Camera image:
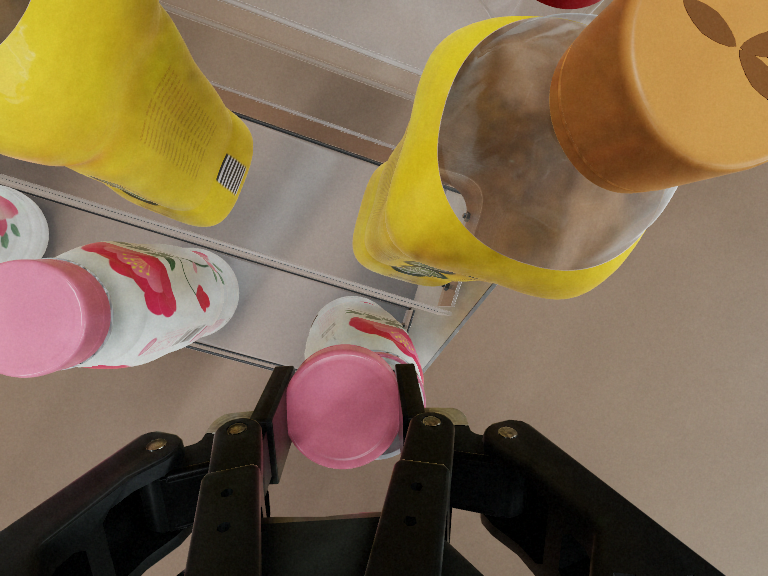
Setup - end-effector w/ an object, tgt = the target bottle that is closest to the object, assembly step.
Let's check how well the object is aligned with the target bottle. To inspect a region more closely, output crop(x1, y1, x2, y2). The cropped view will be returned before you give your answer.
crop(170, 276, 470, 576)
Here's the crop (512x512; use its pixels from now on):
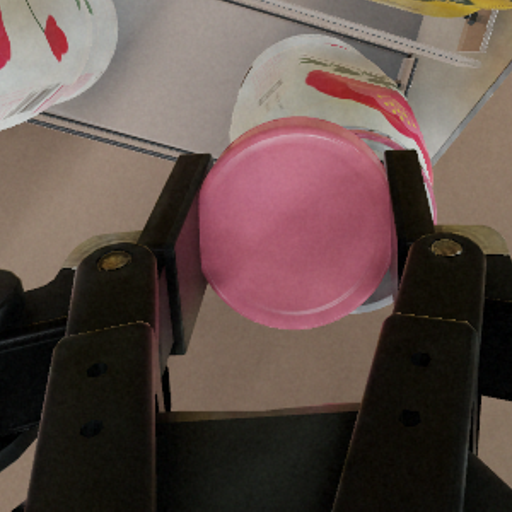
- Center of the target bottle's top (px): [356, 235]
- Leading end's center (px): [298, 213]
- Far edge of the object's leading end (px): [321, 307]
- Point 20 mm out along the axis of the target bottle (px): [367, 269]
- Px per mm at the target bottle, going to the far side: 4.6
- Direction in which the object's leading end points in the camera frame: [-0.03, -0.01, 1.00]
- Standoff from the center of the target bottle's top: 3.8 mm
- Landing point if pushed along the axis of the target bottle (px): [297, 208]

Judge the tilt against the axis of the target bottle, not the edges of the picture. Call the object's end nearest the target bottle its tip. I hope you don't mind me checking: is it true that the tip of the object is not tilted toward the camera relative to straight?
Yes

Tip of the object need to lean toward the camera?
Yes

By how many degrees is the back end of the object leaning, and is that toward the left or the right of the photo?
5°, toward the left.

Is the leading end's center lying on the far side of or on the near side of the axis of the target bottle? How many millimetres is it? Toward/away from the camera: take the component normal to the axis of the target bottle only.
Near side, 9.1 mm
